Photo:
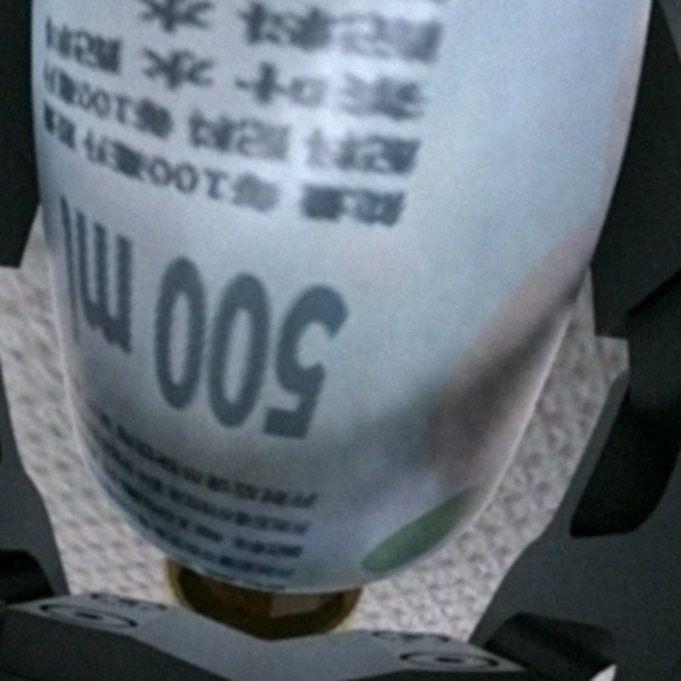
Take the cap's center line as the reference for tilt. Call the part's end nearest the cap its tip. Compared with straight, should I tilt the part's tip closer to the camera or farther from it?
Closer to the camera.
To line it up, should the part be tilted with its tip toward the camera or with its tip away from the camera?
Tilt it 4° with its tip toward the camera.
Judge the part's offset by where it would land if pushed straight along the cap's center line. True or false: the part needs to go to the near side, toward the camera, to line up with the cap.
True
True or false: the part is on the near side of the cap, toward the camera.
False
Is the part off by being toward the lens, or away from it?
Away from the lens, 3.8 mm.
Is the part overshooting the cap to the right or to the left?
right
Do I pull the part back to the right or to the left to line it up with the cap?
left
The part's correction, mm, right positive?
-0.8 mm
